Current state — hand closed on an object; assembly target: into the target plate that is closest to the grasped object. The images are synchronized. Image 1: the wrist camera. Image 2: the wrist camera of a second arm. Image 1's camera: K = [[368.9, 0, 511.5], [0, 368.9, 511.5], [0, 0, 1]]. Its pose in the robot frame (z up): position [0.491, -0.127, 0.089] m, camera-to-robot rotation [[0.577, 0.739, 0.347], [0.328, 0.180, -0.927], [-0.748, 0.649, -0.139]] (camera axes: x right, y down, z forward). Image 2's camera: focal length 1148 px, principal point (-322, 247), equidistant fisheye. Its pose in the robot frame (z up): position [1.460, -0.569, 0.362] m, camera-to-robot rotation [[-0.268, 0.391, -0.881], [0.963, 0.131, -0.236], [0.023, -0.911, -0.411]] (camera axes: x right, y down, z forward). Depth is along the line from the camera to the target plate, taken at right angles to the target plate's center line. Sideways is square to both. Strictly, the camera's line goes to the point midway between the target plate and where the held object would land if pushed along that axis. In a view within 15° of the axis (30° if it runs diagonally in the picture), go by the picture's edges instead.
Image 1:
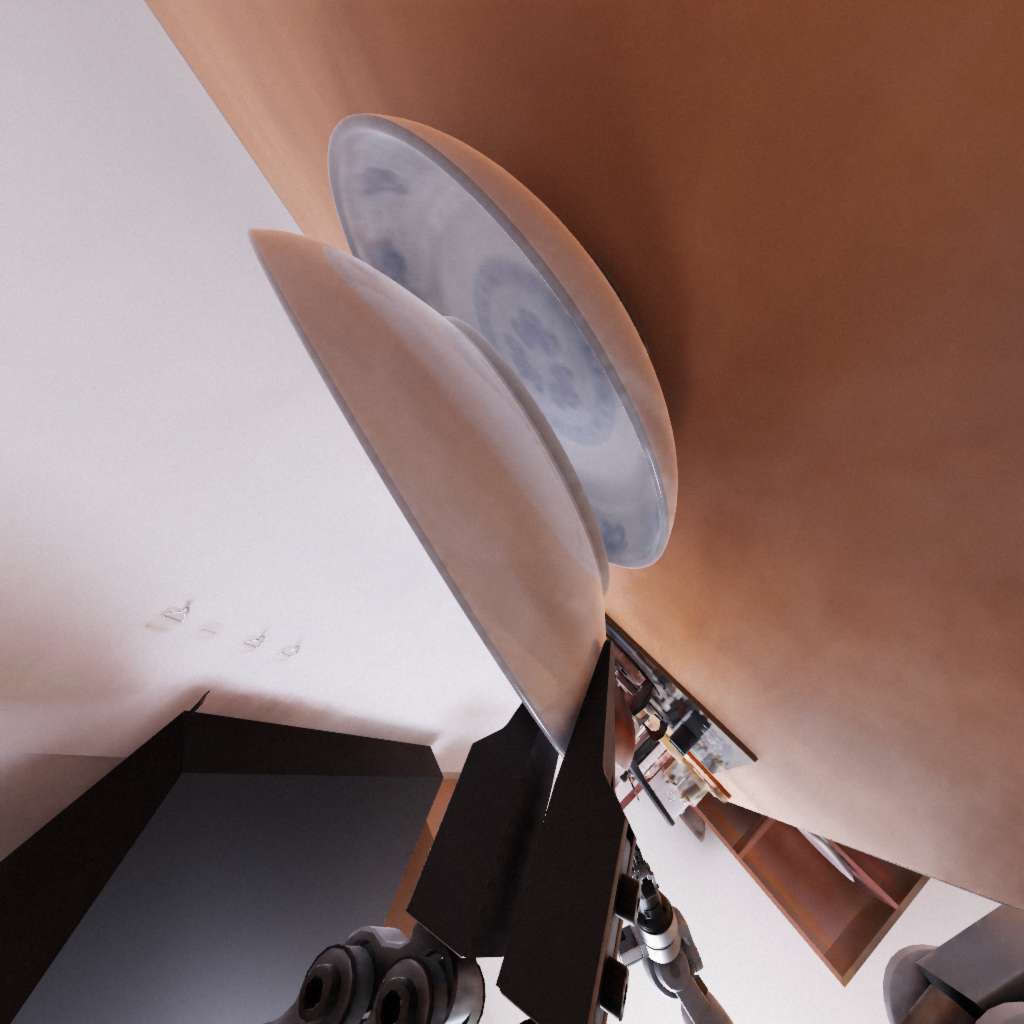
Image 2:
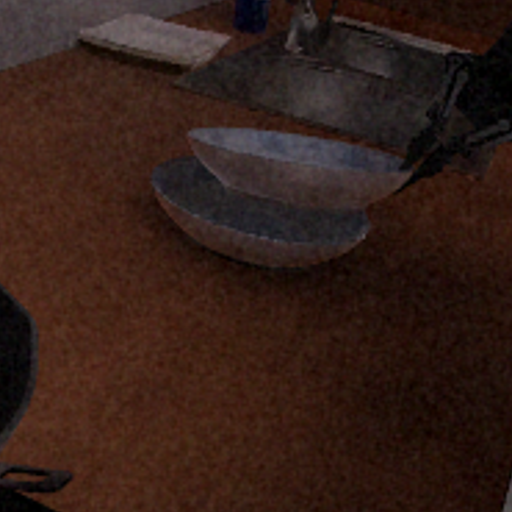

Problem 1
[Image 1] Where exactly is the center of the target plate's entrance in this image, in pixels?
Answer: (488, 408)
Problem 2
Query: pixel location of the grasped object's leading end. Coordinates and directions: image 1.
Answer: (514, 470)
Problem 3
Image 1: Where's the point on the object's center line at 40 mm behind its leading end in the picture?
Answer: (433, 517)
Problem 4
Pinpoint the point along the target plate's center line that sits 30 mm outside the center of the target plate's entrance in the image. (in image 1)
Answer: (439, 448)
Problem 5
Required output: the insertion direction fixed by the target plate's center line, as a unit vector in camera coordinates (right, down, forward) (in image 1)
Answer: [0.75, -0.65, 0.14]
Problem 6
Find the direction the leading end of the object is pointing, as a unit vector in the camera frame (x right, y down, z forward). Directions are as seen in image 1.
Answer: [0.85, -0.51, 0.16]
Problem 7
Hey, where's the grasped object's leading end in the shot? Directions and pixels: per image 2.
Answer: (294, 196)
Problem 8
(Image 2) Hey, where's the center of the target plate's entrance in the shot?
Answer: (261, 196)
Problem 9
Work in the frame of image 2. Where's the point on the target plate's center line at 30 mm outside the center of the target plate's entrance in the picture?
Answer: (268, 163)
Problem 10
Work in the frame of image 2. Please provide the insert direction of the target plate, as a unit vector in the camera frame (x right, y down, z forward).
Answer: [-0.02, 0.91, 0.41]
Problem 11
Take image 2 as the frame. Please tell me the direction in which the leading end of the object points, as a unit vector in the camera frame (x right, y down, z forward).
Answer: [-0.03, 0.97, 0.25]
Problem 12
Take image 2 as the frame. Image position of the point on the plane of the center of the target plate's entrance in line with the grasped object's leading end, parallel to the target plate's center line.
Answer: (291, 210)
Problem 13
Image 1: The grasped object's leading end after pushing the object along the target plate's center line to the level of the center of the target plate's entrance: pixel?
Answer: (536, 451)
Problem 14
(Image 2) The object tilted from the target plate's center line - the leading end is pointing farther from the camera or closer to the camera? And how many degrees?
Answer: Closer, 9 degrees
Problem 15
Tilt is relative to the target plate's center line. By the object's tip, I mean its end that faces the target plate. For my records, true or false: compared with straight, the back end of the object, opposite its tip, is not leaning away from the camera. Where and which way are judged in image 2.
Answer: False
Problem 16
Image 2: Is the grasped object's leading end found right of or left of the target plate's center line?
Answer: Right
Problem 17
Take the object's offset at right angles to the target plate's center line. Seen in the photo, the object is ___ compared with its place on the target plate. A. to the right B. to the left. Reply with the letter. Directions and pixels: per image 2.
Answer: A
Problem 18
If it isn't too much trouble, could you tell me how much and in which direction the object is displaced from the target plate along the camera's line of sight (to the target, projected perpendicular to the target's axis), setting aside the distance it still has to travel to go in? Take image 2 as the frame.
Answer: 17.3 mm toward the camera
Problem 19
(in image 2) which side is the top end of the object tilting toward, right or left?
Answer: left
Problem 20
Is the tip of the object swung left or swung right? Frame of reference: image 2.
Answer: It's swung right.
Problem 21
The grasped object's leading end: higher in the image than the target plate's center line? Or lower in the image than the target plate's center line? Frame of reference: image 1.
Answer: Lower
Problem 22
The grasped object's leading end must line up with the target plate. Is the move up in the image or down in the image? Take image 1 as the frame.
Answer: Up
